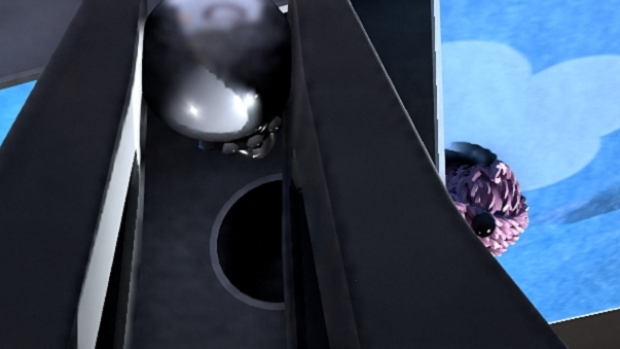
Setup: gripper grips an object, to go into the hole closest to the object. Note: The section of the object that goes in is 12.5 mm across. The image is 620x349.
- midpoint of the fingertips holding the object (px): (218, 8)
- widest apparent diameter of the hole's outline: 134 px
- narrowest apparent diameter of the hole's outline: 119 px

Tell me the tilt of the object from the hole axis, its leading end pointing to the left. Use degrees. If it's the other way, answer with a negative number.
-1
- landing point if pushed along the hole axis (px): (292, 260)
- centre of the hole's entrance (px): (282, 239)
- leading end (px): (255, 156)

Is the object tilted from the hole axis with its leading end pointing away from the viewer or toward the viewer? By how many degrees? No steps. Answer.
1° toward
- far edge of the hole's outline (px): (262, 183)
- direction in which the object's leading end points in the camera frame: [0.14, 0.60, 0.78]
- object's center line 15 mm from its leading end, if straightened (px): (224, 68)

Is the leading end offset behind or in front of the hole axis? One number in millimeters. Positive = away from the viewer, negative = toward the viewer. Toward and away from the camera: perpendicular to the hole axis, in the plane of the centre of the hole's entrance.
-2.7

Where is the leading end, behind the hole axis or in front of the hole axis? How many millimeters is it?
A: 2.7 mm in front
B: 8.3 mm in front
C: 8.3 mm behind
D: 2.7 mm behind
A
